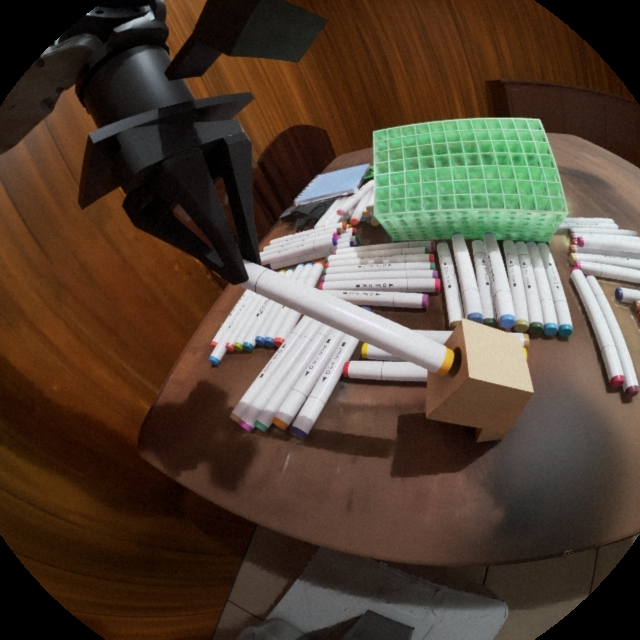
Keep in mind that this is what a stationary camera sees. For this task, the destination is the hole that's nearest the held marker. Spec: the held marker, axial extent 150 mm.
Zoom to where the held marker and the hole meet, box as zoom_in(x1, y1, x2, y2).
zoom_in(340, 290, 490, 440)
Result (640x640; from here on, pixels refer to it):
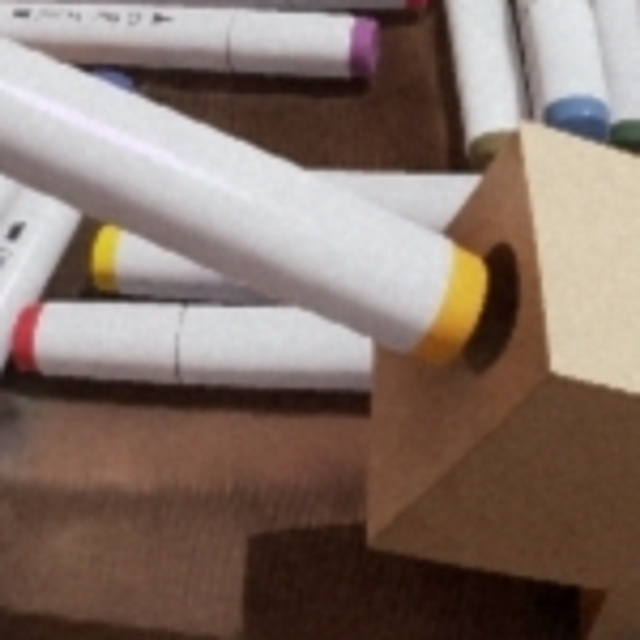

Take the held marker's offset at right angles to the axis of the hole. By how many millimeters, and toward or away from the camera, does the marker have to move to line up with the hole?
3.5 mm toward the camera.

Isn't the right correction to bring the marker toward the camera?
Yes

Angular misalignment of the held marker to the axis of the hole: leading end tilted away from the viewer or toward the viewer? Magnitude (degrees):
Toward, 7°

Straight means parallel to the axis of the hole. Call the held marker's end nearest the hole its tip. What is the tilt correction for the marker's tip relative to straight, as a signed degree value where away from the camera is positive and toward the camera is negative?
+7°
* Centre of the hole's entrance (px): (490, 308)
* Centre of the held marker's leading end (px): (463, 313)
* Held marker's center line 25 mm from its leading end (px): (290, 235)
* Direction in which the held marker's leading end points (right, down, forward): [0.89, 0.40, -0.20]
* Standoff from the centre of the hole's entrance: 1.9 mm
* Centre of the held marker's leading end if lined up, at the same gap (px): (477, 304)
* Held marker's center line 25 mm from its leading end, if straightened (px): (284, 266)
